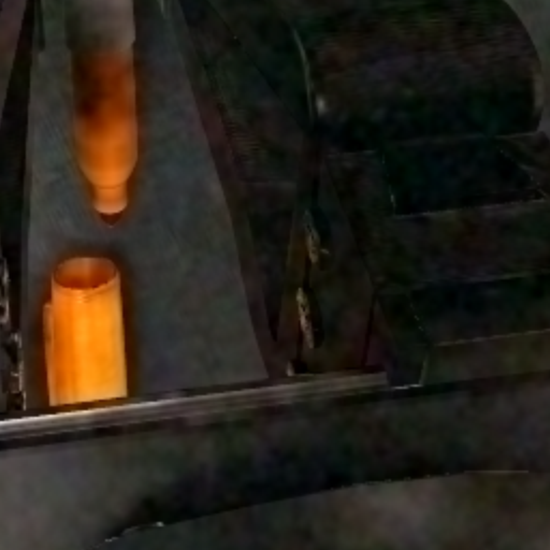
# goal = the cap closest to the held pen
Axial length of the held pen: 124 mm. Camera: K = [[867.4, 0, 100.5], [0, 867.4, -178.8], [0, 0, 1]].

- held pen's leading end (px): (111, 225)
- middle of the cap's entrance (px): (84, 272)
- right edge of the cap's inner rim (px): (114, 270)
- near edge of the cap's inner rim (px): (85, 288)
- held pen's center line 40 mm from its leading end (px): (98, 23)
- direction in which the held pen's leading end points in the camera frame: [0.06, 0.98, 0.19]
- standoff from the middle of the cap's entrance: 12.0 mm
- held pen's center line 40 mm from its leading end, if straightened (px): (98, 9)
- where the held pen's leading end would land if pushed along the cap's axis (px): (115, 290)

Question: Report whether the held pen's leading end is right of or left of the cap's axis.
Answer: right

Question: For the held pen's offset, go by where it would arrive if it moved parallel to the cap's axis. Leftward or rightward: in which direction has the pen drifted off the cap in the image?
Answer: Rightward

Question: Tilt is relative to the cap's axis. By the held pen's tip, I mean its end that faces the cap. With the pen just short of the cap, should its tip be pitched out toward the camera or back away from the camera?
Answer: Out toward the camera

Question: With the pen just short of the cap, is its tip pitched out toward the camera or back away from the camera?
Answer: Back away from the camera

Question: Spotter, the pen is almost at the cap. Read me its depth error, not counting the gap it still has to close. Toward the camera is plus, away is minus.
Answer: +7.4 mm
